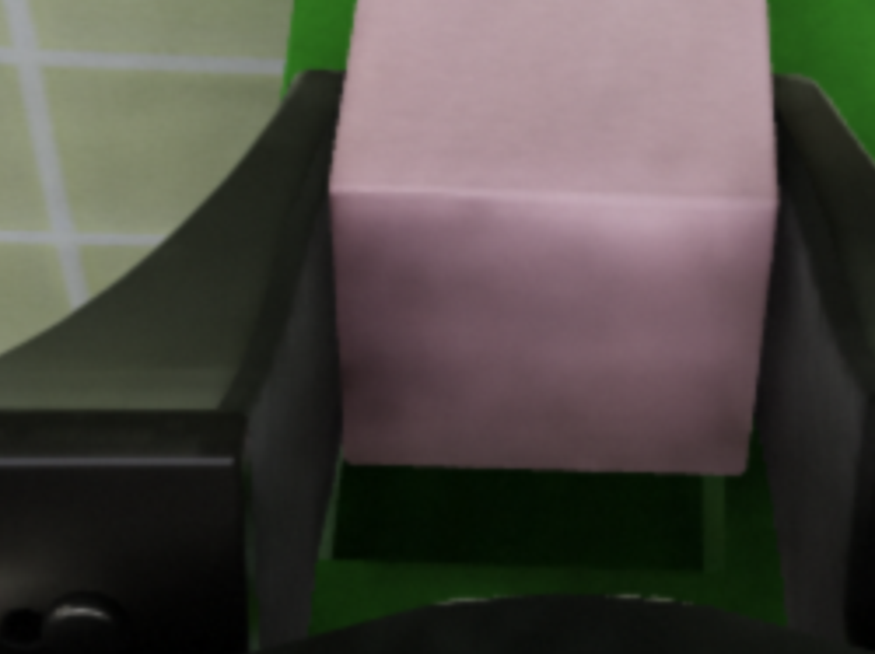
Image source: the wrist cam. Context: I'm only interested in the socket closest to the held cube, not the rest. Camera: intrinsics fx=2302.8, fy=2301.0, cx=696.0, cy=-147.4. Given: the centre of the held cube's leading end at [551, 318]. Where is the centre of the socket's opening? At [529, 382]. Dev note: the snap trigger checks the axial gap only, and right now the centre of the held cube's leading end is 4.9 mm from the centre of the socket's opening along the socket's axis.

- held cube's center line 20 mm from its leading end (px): [557, 167]
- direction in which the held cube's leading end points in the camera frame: [-0.06, 0.79, 0.61]
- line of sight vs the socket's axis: 29°
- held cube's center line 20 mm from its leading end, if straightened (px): [561, 200]
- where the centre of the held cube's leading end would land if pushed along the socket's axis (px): [549, 345]
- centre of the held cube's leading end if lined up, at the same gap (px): [531, 356]
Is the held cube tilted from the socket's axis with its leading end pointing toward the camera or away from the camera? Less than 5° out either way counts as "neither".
toward
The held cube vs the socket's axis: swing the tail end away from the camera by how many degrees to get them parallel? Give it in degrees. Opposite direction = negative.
-10
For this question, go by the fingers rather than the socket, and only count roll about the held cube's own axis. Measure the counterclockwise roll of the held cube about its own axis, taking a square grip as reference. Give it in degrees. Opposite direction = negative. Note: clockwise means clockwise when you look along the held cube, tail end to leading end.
-1
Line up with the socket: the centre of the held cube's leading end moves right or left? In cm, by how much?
0.16 cm left
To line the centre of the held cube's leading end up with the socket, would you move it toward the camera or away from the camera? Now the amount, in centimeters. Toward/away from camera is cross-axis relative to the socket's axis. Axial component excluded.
0.40 cm toward
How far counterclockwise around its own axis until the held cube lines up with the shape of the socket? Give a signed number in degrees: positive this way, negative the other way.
0
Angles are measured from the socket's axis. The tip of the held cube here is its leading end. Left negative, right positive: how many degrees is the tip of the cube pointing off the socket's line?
2°
